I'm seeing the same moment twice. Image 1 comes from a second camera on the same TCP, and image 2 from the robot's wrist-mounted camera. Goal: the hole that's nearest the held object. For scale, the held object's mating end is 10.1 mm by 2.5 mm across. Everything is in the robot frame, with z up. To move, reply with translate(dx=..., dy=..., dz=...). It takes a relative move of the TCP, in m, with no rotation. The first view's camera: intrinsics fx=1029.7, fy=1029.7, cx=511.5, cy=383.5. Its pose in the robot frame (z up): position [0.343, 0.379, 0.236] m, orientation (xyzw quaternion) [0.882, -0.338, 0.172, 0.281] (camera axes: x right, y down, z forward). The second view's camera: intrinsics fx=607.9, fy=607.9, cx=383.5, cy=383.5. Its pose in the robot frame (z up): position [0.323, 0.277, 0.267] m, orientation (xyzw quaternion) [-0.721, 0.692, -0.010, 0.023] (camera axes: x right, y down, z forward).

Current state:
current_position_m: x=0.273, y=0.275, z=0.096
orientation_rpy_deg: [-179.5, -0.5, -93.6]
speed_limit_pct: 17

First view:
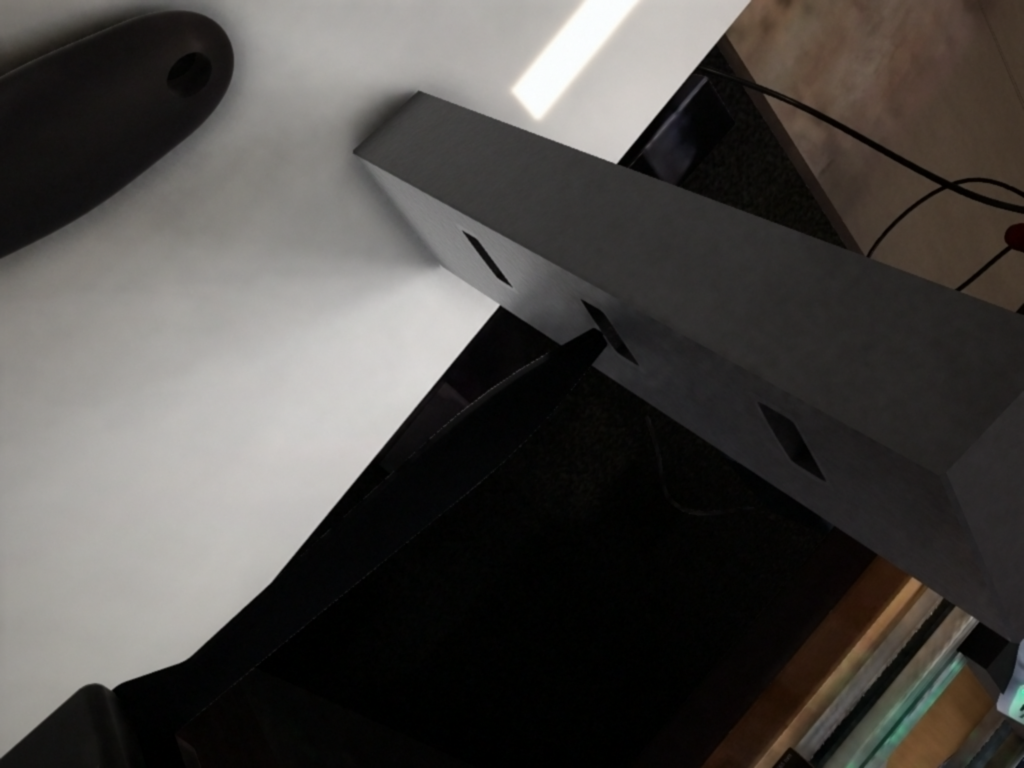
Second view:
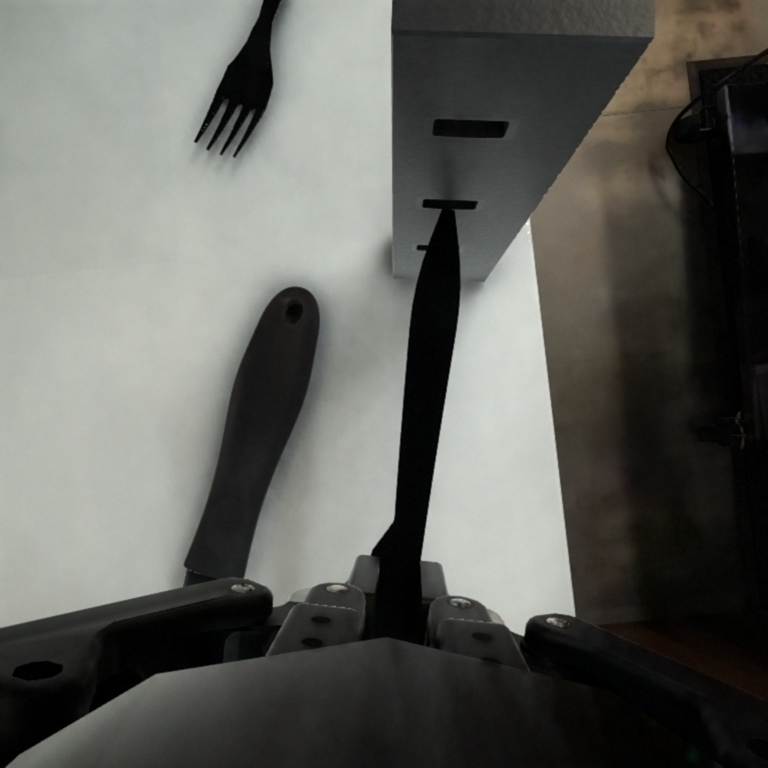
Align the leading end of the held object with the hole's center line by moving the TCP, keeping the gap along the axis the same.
translate(dx=0.000, dy=0.000, dz=0.001)
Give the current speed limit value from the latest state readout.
17%
